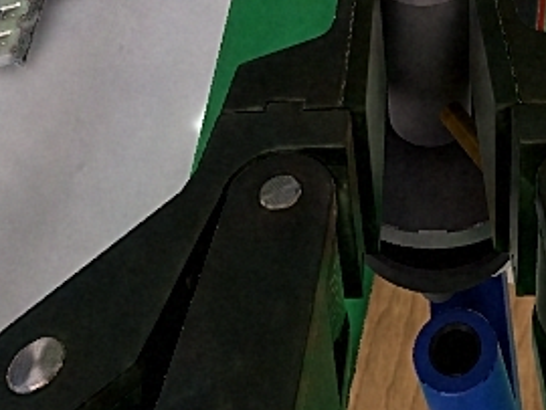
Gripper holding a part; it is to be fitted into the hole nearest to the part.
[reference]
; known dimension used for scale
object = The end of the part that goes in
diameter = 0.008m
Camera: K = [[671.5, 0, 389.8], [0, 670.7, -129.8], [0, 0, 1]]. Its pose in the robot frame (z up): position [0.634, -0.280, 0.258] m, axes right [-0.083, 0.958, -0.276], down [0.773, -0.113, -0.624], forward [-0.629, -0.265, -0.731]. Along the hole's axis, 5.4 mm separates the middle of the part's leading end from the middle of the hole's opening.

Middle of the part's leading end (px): (437, 285)
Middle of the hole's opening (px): (454, 348)
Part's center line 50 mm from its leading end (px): (429, 109)
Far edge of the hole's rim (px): (448, 327)
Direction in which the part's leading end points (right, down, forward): [0.06, 0.89, 0.46]
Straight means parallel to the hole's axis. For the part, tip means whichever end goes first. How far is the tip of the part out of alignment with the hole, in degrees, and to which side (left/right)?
9 degrees, left
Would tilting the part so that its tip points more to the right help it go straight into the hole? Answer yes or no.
yes
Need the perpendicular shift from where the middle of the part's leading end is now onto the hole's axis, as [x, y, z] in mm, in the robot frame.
[7.9, 3.5, 4.4]
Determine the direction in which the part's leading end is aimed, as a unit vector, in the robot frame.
[0.40, -0.16, -0.90]
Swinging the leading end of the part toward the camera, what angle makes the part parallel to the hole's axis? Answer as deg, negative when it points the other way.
9
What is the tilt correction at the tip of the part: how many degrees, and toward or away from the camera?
9° toward the camera
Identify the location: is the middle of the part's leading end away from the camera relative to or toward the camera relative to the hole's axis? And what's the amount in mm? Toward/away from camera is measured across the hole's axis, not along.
Away, 9.7 mm
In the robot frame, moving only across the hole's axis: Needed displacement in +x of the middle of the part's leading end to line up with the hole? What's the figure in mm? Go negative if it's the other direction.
7.9
